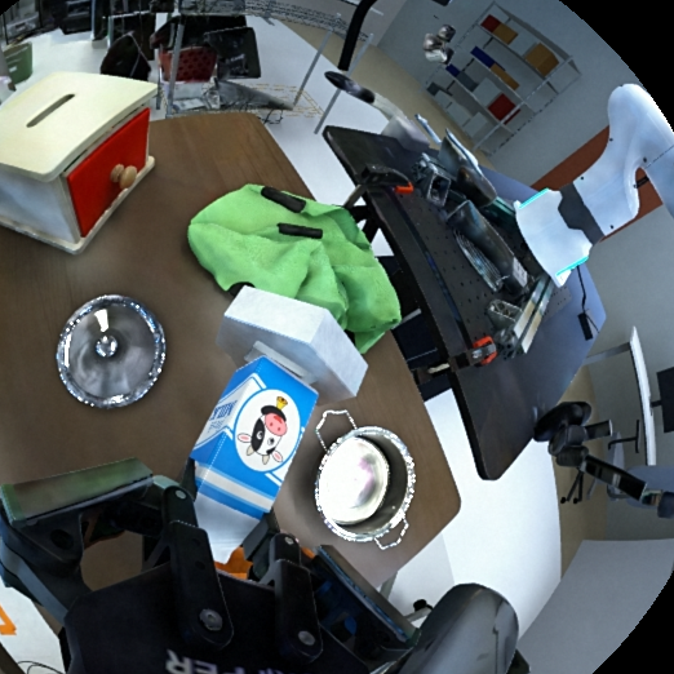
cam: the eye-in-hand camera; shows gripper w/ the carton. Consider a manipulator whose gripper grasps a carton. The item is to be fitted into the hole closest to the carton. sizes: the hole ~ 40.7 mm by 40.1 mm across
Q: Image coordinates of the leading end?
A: [276, 380]

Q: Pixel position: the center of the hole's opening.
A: [278, 368]

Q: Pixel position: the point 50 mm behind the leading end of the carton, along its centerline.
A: [238, 457]

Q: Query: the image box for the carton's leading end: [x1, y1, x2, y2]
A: [236, 351, 320, 401]

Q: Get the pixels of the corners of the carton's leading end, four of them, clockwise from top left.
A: [236, 369], [265, 351], [320, 391], [284, 401]

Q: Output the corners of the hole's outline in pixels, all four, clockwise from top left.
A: [257, 339], [320, 379], [295, 390], [243, 358]

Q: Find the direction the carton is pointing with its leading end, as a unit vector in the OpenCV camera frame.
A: [0.38, -0.77, 0.52]

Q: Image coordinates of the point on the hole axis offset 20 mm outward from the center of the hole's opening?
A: [262, 397]

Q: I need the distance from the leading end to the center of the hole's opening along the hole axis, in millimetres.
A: 7.4 mm

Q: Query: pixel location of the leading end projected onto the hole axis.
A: [272, 378]

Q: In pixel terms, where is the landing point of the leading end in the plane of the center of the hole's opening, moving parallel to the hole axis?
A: [282, 369]

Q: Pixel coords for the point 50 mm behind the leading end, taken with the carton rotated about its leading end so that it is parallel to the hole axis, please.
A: [234, 456]

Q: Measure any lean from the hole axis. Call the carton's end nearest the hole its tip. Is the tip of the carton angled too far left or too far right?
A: Too far left

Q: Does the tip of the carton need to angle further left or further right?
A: Further right

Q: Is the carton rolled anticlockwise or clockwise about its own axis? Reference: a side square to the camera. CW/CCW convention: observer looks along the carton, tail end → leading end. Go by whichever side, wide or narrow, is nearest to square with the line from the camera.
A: clockwise

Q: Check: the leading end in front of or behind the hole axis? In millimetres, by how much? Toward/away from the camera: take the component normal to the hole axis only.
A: Can't tell exactly from this view: somewhere between 8.0 mm in front and 2.0 mm behind. I'd look again from closer, or from another side.

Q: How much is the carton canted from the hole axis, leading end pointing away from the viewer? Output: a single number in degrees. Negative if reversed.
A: 8

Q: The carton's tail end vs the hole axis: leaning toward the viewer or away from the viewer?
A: toward

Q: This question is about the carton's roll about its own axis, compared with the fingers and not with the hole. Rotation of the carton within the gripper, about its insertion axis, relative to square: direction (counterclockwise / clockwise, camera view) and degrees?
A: clockwise, 7°

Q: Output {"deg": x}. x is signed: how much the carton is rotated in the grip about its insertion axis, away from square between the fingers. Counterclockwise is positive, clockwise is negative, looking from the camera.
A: {"deg": -7}

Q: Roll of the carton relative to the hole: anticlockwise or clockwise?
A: clockwise

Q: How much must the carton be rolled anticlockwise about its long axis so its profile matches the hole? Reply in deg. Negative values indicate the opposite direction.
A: 11
